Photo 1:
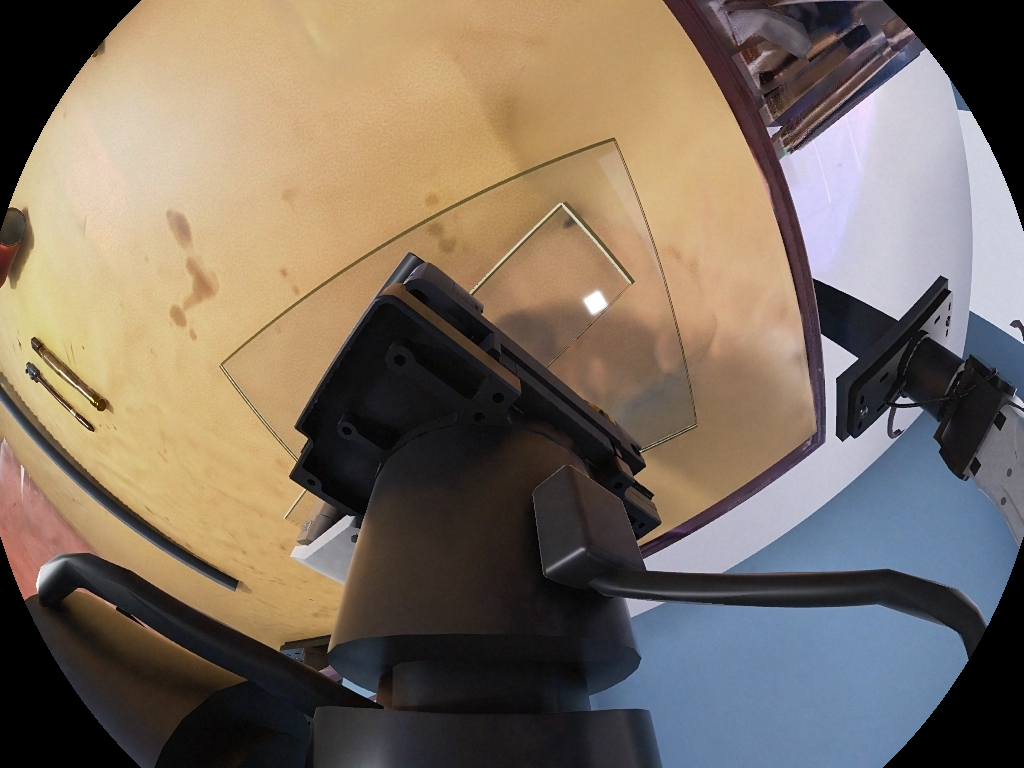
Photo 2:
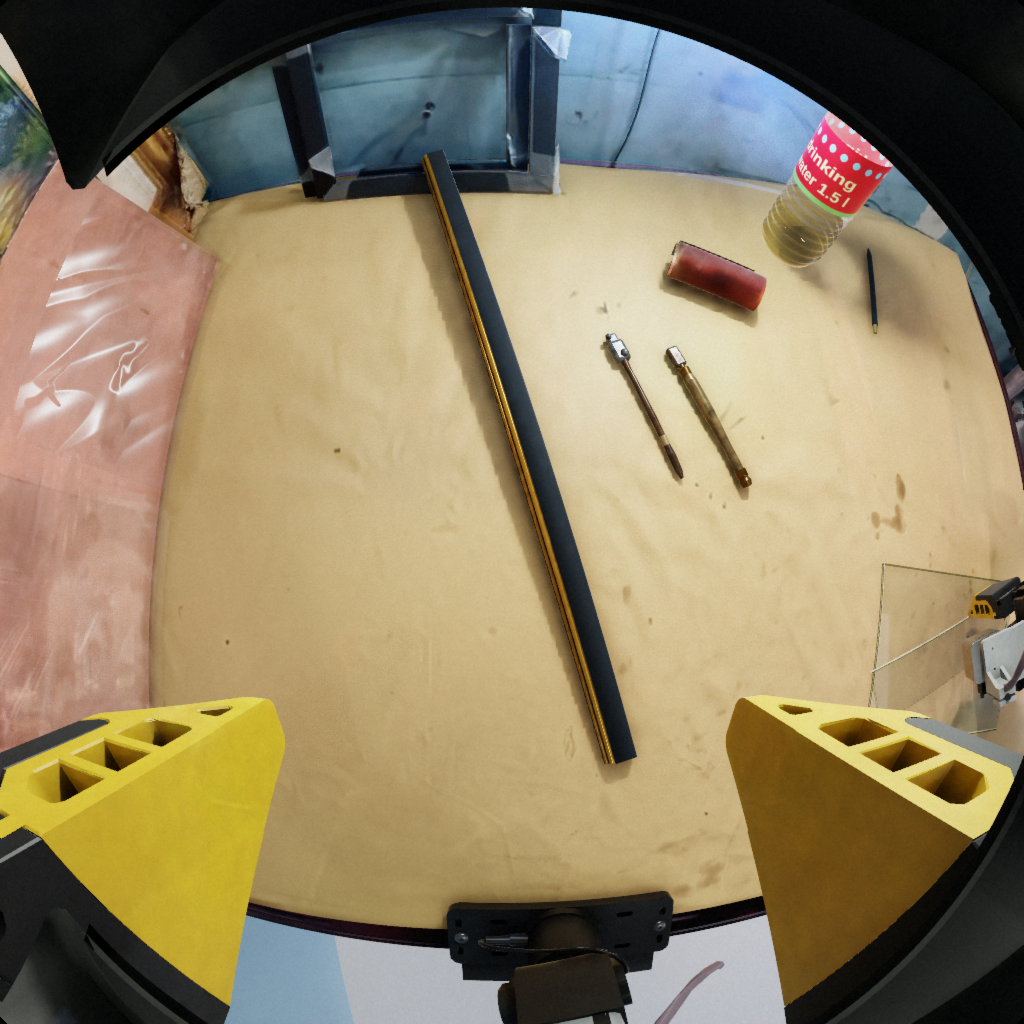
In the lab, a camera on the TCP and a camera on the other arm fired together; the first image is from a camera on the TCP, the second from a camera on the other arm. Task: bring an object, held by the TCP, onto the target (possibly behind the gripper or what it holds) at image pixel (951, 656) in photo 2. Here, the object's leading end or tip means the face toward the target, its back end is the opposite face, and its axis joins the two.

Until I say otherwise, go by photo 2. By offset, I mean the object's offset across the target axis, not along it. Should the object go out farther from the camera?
Yes
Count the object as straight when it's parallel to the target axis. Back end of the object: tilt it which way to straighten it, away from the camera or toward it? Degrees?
Toward the camera, 2°
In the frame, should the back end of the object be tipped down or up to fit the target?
down
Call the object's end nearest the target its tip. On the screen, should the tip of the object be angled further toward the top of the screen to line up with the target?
Yes
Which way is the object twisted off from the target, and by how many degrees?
Counterclockwise, 20°
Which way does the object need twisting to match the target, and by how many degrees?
Clockwise, 20°
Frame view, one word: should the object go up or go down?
down
